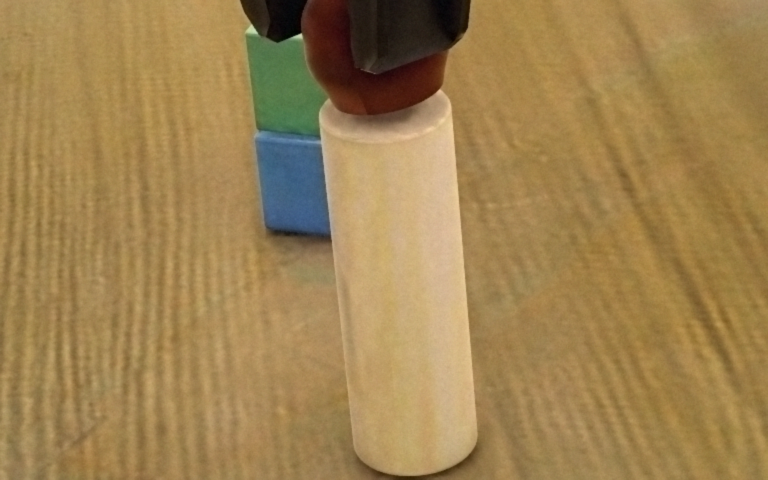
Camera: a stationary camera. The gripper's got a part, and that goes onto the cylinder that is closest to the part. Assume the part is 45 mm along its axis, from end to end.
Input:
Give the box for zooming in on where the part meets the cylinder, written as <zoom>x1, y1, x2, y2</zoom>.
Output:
<zoom>280, 0, 550, 270</zoom>
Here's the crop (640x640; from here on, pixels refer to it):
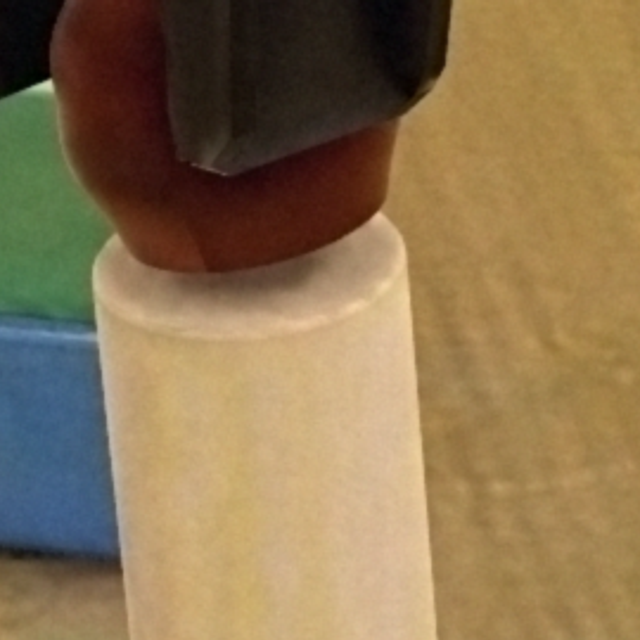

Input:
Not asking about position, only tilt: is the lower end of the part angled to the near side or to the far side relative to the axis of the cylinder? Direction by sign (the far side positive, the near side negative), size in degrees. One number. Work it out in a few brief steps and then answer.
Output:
Lower end at (256, 212)
10 mm back along its center line: (233, 115)
If it were straight, that would be at (247, 116)
The difference has a component of 3.4 px to the far side
At about 4.79 px/mm, that's 3.4 / 4.79 = 0.7 mm
Its rear end leans asin(0.7 / 10) = 4° that way, so its lower end points to the near side
Answer: -4

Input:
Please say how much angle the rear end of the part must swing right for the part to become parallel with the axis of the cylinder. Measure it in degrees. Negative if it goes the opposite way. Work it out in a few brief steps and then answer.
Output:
Lower end at (256, 212)
10 mm back along its center line: (233, 115)
If it were straight, that would be at (247, 116)
The difference has a component of 13.2 px left
At about 10.81 px/mm, that's 13.2 / 10.81 = 1.2 mm
Its rear end leans asin(1.2 / 10) = 7° that way, so its lower end points right
Answer: 7

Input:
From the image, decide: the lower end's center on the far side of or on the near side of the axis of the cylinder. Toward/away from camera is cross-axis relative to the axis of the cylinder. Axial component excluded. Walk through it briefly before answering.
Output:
Lower end at (256, 212), cylinder at (247, 254)
Gap along the axis ≈ 3.5 mm
Pushed straight on, it lands at (259, 246)
Its miss has a component of 6.7 px to the far side
Scale that way ≈ 4.93 px/mm
Offset = 6.7 / 4.93 = 1.4 mm
Answer: far side

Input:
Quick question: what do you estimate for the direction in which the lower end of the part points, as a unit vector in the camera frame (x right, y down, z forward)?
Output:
[0.21, 0.88, 0.43]

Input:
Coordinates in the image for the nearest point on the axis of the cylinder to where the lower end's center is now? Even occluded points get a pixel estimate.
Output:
(244, 220)
